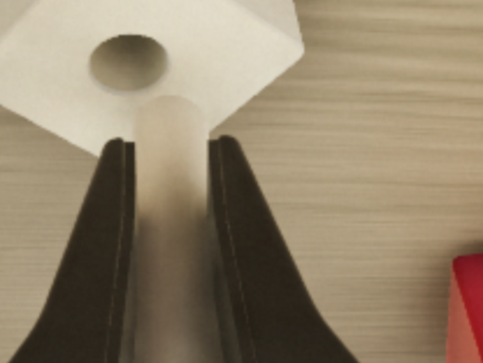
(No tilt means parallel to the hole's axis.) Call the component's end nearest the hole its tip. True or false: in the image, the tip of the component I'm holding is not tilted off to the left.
True
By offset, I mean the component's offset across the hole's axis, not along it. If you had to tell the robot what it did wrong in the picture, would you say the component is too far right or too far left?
I'd say it's too far right.
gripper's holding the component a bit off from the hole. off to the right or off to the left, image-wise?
to the right
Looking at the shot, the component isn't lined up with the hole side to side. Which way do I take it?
Left
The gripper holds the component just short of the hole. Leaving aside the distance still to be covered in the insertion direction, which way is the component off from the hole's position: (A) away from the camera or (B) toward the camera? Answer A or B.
A
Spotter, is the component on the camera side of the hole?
No
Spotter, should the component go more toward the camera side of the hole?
Yes
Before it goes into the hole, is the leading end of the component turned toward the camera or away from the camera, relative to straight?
away
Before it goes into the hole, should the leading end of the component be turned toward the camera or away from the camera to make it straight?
toward
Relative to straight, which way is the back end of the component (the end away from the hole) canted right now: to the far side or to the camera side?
Camera side
